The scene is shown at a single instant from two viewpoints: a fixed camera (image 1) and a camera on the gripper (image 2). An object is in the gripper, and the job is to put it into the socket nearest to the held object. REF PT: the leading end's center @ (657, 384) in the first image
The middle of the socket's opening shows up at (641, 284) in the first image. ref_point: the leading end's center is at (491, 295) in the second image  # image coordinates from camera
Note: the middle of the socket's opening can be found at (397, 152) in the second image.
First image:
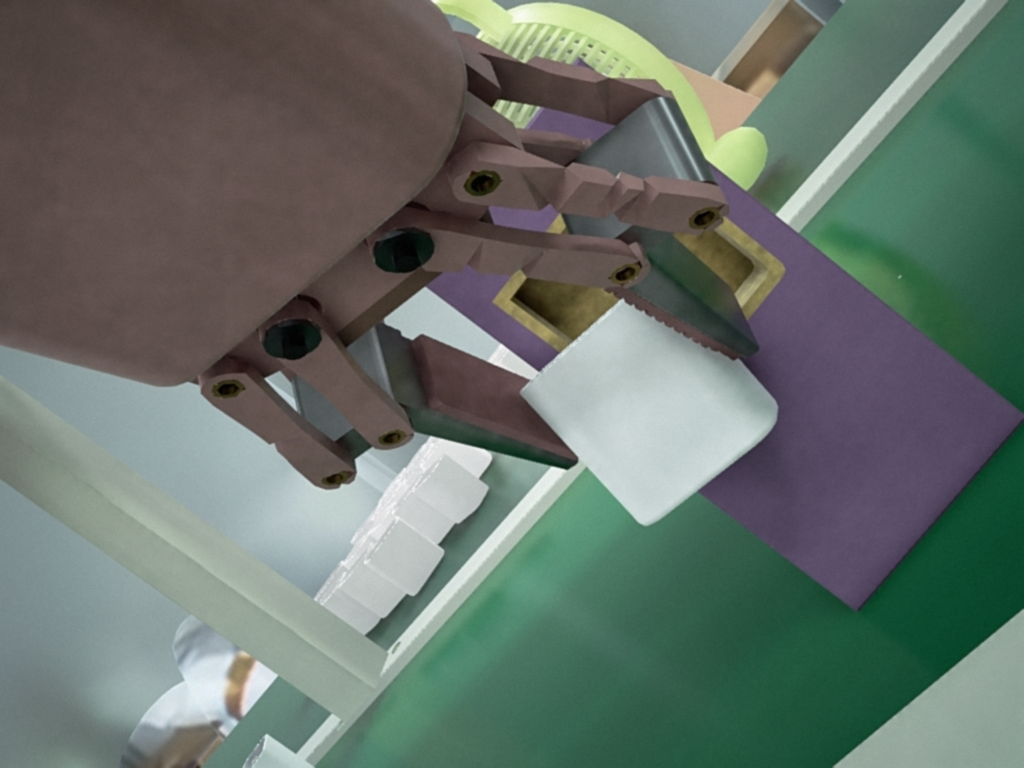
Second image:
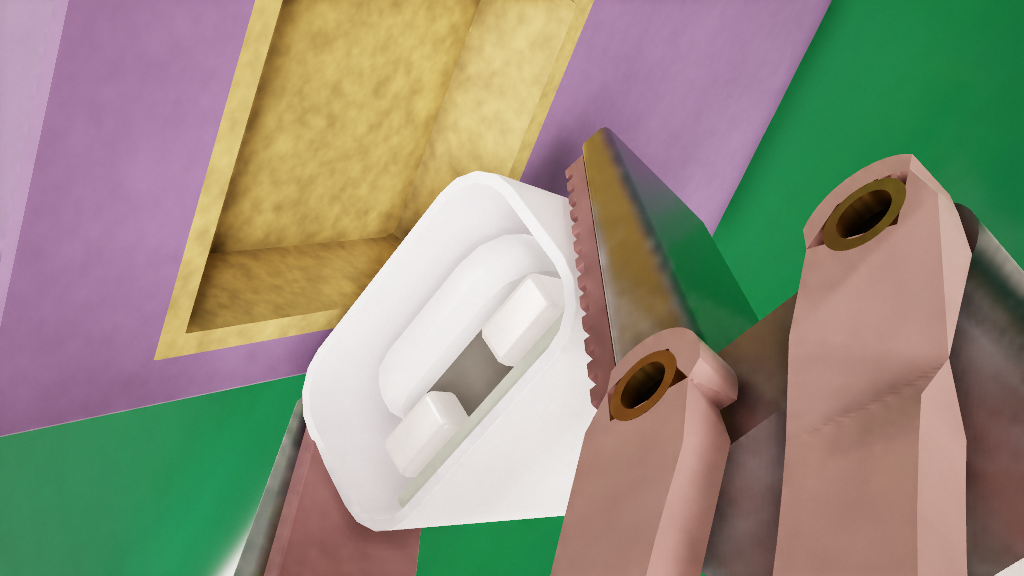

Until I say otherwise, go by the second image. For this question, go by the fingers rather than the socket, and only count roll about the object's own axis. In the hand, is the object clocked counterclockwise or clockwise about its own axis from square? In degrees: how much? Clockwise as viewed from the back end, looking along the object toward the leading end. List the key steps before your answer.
Across its leading end, its midline runs from (419, 381) to (571, 201)
Square in the fingers, that would run from (410, 379) to (579, 205)
So it's rolled about 6° counterclockwise
Final answer: Counterclockwise, 6°
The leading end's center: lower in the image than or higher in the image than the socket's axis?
Lower
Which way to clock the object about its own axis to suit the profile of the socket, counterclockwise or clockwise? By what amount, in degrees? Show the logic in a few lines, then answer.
Across its leading end, its midline runs from (419, 381) to (571, 201)
Matched to the socket, that would run from (433, 381) to (557, 198)
So it's rolled about 9° clockwise
Final answer: Counterclockwise, 9°
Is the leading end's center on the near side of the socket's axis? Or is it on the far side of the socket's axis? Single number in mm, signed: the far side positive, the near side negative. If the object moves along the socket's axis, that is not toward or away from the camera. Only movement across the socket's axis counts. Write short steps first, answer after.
Leading end at (491, 295), socket at (397, 152)
Gap along the axis ≈ 10.2 mm
Pushed straight in, it lands at (444, 258)
Its miss has a component of 100.2 px to the far side
Scale that way ≈ 4.24 px/mm
Offset = 100.2 / 4.24 = 23.6 mm
Final answer: 23.6
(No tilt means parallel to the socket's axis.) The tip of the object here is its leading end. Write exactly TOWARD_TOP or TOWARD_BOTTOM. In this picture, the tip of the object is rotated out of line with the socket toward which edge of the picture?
TOWARD_TOP
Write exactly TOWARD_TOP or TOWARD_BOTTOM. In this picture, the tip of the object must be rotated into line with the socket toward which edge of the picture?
TOWARD_BOTTOM
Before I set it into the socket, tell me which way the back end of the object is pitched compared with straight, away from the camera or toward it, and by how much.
Toward the camera by 4°
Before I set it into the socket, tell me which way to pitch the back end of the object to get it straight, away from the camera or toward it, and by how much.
Away from the camera by 4°
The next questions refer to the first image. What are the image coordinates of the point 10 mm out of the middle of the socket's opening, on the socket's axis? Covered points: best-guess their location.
(646, 288)
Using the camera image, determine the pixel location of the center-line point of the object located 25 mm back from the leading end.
(643, 410)
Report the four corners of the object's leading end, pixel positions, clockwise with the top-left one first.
(548, 363), (651, 272), (771, 405), (663, 491)
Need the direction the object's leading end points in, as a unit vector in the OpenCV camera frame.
[0.26, -0.24, 0.94]
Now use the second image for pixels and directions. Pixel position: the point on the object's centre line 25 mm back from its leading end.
(583, 430)
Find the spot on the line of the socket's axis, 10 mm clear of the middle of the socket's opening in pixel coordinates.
(450, 189)
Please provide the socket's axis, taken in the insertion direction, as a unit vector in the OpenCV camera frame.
[-0.70, -0.53, 0.49]
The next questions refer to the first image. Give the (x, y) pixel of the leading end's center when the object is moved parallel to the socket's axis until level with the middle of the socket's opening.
(652, 377)
